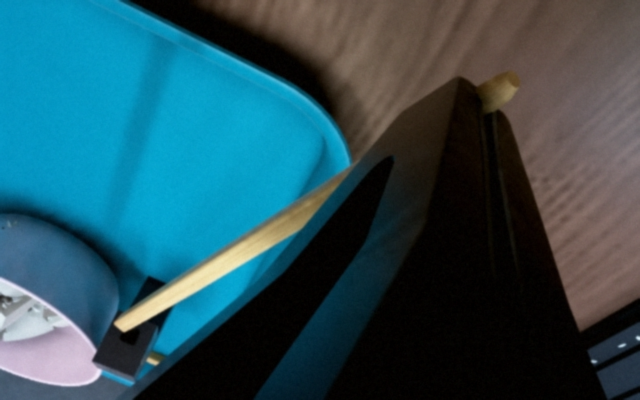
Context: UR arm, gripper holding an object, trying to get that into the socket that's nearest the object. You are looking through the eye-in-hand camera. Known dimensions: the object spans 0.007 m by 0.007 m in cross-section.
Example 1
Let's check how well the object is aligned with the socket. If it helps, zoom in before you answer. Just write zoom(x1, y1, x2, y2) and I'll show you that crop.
zoom(80, 270, 180, 370)
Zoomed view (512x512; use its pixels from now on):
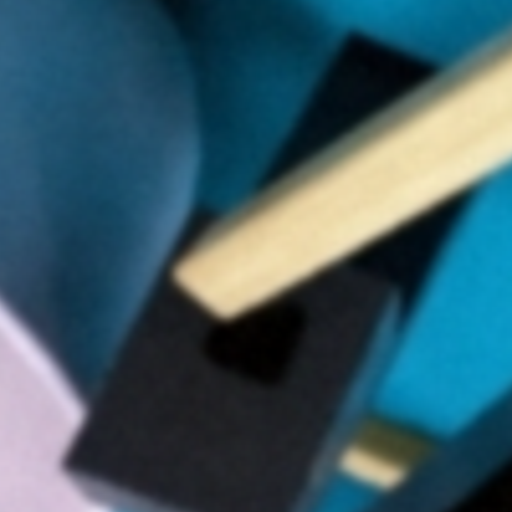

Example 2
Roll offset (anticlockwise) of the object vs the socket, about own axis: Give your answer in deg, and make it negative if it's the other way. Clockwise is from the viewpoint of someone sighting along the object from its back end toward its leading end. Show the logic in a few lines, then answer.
Across its leading end, its midline runs from (193, 245) to (251, 293)
Matched to the socket, that would run from (187, 254) to (257, 285)
So it's rolled about 15° clockwise
Answer: -15

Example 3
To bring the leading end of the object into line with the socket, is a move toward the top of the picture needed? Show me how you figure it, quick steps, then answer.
Leading end at (222, 269), socket at (255, 333)
Gap along the axis ≈ 5.0 mm
Pushed straight in, it lands at (224, 278)
Its miss has a component of 53.9 px toward the top of the picture
Scale that way ≈ 10.81 px/mm
Offset = 53.9 / 10.81 = 5.0 mm
Answer: no

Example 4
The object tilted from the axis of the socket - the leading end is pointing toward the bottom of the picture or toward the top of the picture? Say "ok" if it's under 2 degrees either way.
ok

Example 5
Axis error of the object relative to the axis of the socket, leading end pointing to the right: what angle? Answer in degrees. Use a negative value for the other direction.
-14

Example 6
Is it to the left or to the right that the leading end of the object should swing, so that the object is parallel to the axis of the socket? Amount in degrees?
right, 14 degrees

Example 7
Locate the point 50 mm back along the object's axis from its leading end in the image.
(355, 187)

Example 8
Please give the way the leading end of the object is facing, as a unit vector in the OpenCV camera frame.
[-0.50, 0.31, 0.81]

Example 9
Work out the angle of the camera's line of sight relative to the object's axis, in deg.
13 degrees
